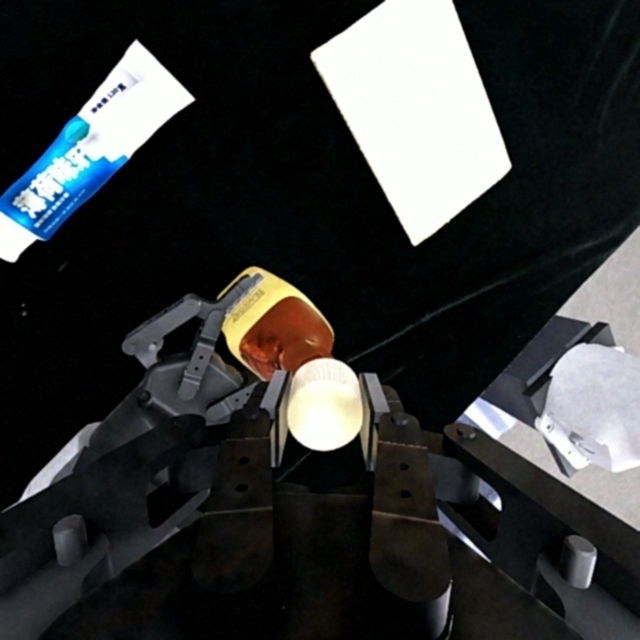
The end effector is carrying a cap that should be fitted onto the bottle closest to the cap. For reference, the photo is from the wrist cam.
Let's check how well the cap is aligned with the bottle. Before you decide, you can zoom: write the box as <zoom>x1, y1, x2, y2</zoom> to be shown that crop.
<zoom>260, 320, 390, 450</zoom>
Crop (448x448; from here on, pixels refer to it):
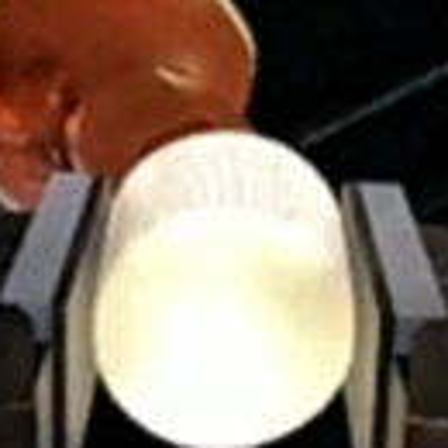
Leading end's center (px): (227, 241)
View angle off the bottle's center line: 29°
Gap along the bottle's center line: 18.9 mm
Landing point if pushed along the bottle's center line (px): (181, 189)
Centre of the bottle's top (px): (194, 188)
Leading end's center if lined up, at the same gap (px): (241, 240)
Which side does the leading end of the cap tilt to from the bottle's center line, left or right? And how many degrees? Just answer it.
Right, 21°
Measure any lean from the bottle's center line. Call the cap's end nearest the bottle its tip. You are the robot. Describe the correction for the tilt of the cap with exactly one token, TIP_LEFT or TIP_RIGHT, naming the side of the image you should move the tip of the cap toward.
TIP_LEFT
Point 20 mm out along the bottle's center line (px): (244, 244)
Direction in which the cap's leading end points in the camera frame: [0.03, -0.23, 0.97]
